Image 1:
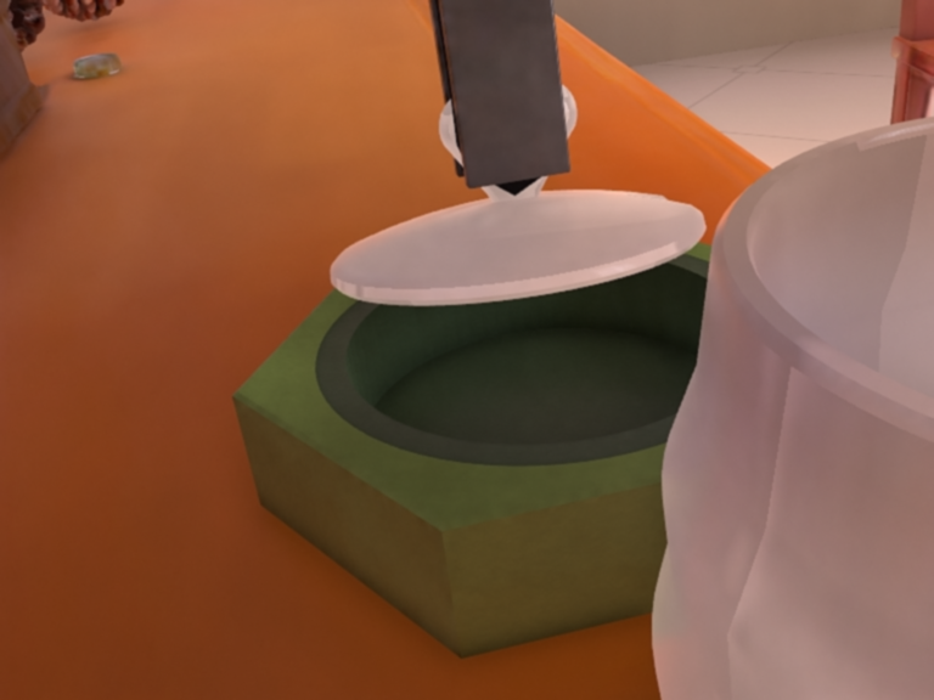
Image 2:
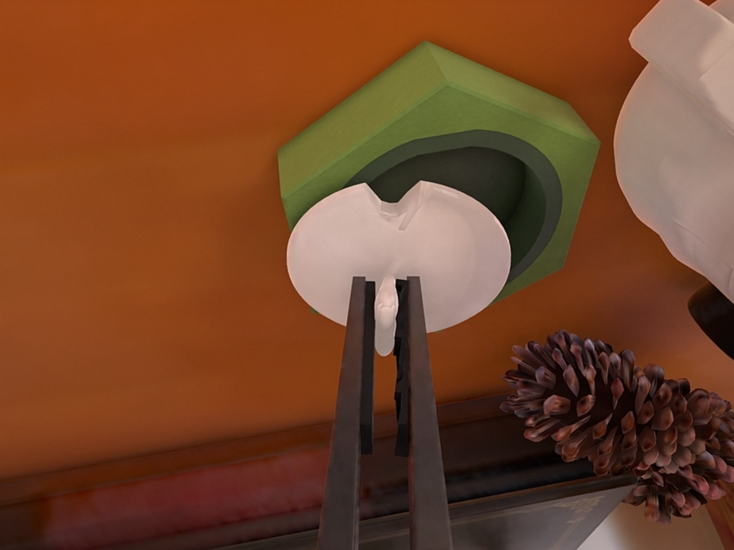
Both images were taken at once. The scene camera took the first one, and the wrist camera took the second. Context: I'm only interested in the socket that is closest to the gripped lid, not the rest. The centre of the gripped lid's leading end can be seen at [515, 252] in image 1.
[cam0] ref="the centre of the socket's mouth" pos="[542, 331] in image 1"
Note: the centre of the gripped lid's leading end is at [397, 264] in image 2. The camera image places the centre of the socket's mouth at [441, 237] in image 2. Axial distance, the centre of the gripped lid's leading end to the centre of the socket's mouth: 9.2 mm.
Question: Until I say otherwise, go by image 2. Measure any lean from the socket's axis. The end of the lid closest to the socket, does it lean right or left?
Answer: It leans right.
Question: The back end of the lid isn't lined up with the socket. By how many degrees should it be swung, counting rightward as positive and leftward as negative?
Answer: +11°
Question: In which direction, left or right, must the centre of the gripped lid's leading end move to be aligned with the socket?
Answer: Right
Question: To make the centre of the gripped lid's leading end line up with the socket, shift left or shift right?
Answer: Right
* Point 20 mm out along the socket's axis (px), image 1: [534, 234]
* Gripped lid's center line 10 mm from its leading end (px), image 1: [509, 204]
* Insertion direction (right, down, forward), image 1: [0.11, 0.87, 0.48]
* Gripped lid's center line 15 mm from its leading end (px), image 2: [397, 298]
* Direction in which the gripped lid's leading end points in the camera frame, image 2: [0.04, -0.75, 0.66]
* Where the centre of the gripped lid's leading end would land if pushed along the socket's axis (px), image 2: [392, 246]
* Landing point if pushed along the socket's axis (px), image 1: [519, 293]
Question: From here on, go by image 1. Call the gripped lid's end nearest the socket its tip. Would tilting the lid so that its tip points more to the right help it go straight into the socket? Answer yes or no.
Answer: no
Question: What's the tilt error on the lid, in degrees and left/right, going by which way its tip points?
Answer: 3° right
